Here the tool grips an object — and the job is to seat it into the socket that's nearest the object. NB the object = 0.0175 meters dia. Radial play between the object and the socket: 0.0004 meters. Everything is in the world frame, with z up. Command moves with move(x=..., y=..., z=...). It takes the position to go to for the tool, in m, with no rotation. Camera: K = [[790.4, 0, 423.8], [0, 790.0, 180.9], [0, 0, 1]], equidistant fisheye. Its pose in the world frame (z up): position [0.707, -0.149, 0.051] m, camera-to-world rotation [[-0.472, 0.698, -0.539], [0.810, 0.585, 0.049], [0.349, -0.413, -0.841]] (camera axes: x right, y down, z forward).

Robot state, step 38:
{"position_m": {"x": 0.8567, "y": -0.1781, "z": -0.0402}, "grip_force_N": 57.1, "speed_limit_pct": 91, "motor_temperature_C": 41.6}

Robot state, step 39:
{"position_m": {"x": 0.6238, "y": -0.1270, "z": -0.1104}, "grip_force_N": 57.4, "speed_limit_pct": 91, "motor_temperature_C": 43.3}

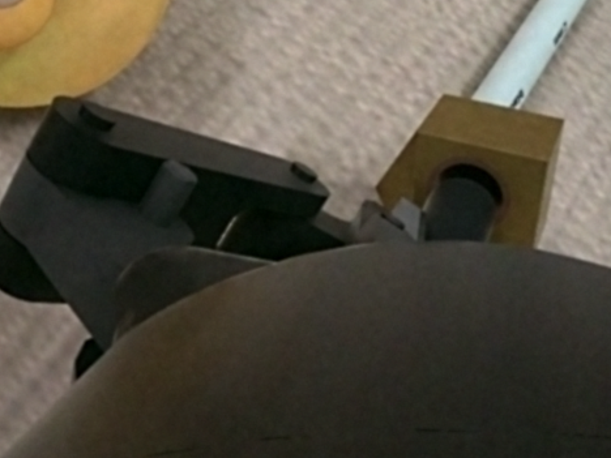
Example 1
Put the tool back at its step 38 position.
move(x=0.8567, y=-0.1781, z=-0.0402)
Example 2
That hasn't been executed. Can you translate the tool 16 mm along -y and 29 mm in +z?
move(x=0.6238, y=-0.1430, z=-0.0814)
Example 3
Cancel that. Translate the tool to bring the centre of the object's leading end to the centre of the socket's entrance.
move(x=0.6190, y=-0.1272, z=-0.1120)
